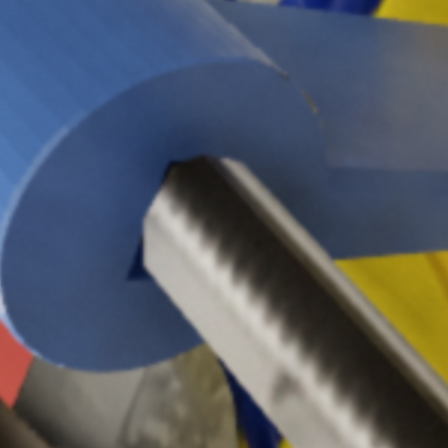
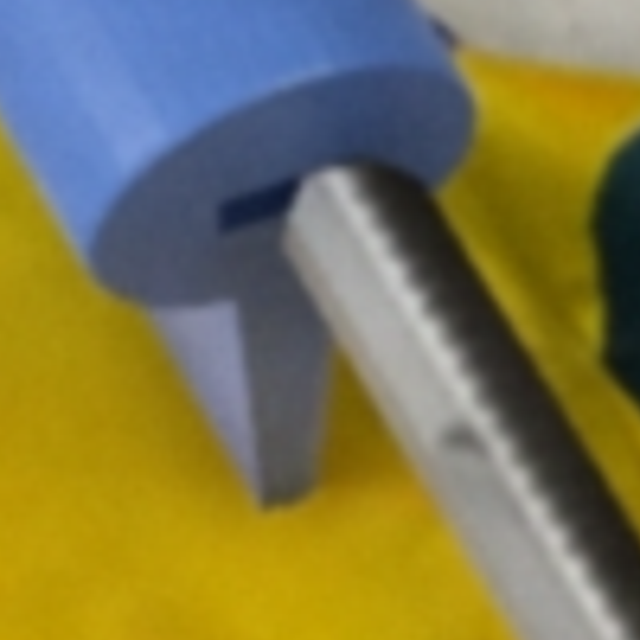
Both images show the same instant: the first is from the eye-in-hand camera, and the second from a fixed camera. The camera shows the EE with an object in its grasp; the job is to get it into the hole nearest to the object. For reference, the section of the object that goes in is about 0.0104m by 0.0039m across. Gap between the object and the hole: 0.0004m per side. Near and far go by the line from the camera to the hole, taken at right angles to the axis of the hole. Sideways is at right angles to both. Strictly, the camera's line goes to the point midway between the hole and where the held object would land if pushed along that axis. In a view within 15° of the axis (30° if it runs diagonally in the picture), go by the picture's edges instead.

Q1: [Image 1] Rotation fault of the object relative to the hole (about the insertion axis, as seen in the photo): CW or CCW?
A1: CW

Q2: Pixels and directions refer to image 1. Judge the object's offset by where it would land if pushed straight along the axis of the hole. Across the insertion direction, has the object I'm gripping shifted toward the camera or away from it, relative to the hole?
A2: It has shifted toward the camera.

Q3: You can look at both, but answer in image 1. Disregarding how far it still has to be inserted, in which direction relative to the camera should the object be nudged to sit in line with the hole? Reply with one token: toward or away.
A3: away

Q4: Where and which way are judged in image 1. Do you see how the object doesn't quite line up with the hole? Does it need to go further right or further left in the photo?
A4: It needs to go further left.

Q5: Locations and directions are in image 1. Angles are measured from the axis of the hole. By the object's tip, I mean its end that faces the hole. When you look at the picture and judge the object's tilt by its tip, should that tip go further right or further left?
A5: The tip should go further left.

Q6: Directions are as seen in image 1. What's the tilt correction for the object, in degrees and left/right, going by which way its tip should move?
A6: 2° left

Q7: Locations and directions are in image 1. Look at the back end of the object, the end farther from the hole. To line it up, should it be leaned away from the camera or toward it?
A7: Away
